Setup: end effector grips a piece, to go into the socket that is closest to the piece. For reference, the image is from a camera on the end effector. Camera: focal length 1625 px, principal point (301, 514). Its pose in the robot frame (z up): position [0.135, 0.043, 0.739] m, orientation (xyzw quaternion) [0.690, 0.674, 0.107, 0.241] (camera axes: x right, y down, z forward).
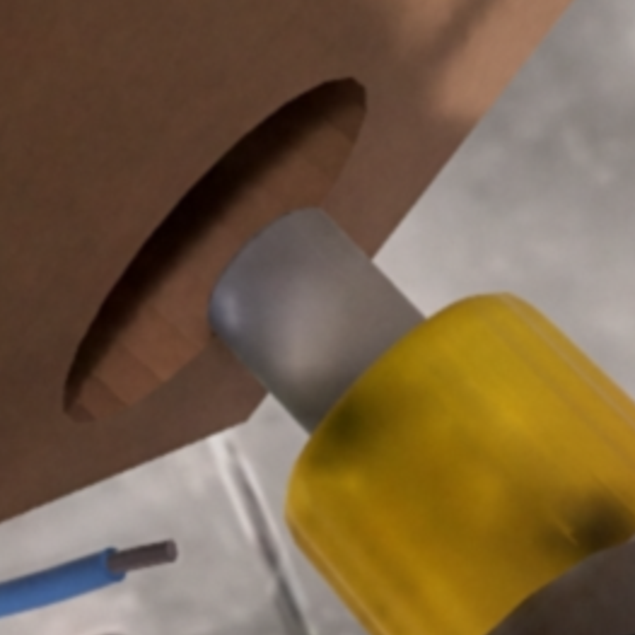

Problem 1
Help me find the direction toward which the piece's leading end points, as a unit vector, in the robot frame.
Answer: [-0.56, -0.70, -0.45]

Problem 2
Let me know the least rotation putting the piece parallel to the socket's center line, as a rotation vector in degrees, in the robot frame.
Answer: [-8, 5, 1]

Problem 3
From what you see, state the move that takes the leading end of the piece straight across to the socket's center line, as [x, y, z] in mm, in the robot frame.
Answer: [-0.5, -0.8, 3.2]

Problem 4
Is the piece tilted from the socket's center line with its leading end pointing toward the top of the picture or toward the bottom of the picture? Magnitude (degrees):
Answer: up, 5°

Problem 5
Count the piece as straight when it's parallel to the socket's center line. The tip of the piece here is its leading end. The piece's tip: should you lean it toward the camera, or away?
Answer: toward

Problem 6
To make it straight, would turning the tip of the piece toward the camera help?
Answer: Yes

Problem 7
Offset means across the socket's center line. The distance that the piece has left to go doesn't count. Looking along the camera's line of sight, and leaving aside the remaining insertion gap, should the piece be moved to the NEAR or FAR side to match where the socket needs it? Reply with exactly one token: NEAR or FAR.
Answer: NEAR

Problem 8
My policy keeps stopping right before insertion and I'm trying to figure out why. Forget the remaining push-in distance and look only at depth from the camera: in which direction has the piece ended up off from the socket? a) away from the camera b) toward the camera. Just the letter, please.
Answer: a

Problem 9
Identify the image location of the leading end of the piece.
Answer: (261, 263)

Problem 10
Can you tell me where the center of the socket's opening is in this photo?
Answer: (218, 257)

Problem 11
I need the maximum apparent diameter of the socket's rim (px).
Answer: 442 px

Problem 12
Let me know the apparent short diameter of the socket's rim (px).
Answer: 118 px

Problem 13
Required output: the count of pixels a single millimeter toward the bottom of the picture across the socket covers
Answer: 16.5

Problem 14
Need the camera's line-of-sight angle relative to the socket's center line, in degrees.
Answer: 75°

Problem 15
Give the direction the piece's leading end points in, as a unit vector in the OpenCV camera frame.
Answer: [-0.65, -0.72, 0.25]

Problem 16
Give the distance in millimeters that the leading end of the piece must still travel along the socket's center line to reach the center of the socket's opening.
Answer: 1.5 mm

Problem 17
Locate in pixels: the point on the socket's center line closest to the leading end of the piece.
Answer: (236, 273)

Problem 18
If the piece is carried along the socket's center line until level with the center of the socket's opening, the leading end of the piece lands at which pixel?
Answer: (243, 247)
